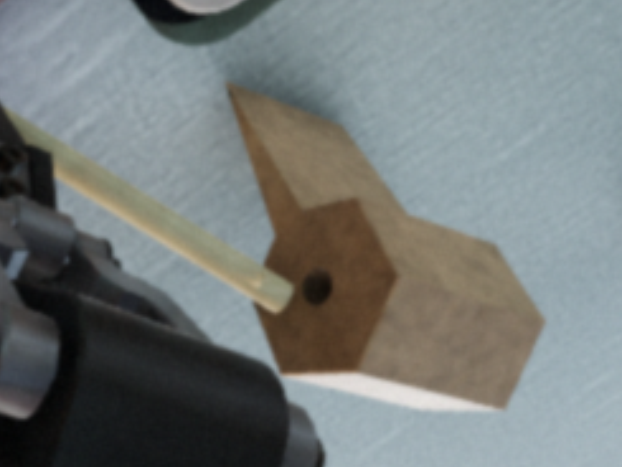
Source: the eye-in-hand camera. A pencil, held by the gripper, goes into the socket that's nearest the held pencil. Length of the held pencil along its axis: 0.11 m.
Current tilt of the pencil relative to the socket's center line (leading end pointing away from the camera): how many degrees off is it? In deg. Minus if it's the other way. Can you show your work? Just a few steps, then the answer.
If it were straight, the pencil would be seen about 48° from end-on
It's seen about 70° from end-on
Its rear end leans 70 - 48 = 22° away from the camera, so its leading end points towards the camera
=> -22

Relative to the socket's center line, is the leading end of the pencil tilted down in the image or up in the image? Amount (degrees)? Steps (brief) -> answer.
Leading end at [283, 298]
50 mm back along its center line: [91, 179]
If it were straight, that would be at [94, 245]
The difference has a component of 64.1 px up in the image
At about 4.71 px/mm, that's 64.1 / 4.71 = 13.6 mm
Its rear end leans asin(13.6 / 50) = 16° that way, so its leading end points down in the image
=> down, 16°

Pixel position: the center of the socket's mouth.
[317, 286]

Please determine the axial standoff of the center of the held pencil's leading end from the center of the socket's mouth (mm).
8.1 mm

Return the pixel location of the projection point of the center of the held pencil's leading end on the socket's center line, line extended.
[289, 278]

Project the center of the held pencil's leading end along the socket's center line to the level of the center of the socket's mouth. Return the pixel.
[310, 306]
